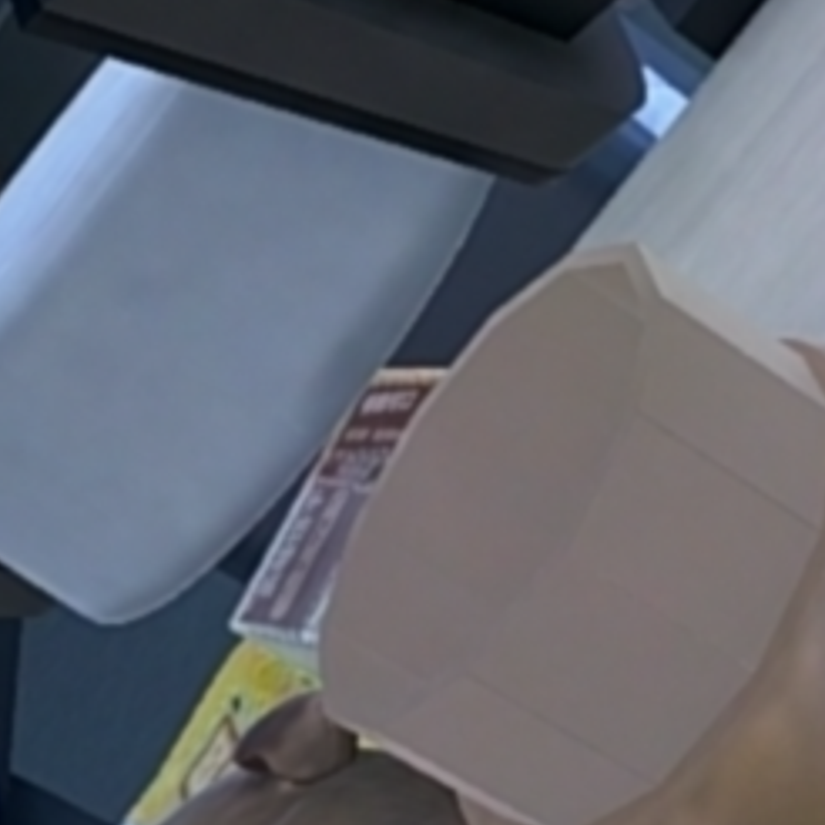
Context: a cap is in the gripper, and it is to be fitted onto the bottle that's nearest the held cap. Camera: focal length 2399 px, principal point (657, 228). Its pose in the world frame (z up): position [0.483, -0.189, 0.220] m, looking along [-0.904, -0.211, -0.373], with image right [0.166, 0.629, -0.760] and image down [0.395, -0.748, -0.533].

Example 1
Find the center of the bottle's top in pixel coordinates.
(478, 475)

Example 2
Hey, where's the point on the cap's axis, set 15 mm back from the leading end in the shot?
(90, 180)

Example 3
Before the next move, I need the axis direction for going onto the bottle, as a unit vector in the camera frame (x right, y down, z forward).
[0.76, 0.53, 0.37]

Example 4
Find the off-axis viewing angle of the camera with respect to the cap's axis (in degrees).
78°

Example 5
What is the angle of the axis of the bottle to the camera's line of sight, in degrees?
68°

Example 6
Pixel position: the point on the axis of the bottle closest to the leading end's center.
(288, 356)

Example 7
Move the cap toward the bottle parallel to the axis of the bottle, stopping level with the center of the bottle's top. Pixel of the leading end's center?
(497, 458)

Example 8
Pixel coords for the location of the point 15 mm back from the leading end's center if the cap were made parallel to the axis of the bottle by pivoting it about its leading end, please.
(83, 196)

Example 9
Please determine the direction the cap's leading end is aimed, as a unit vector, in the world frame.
[0.09, -0.03, -1.00]

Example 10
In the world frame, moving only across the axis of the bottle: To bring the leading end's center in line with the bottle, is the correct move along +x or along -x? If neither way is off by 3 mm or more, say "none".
none

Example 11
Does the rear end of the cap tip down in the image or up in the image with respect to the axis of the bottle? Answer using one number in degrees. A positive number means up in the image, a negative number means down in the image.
4

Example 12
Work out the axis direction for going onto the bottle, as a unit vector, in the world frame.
[0.00, 0.00, -1.00]

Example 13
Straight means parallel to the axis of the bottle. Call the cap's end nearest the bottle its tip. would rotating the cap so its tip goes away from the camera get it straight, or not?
yes

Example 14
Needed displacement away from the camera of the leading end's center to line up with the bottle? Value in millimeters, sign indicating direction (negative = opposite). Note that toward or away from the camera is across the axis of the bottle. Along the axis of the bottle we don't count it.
1.1

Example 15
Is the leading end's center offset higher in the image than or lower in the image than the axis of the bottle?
Higher

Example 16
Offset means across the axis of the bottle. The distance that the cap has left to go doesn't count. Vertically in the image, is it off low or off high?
High
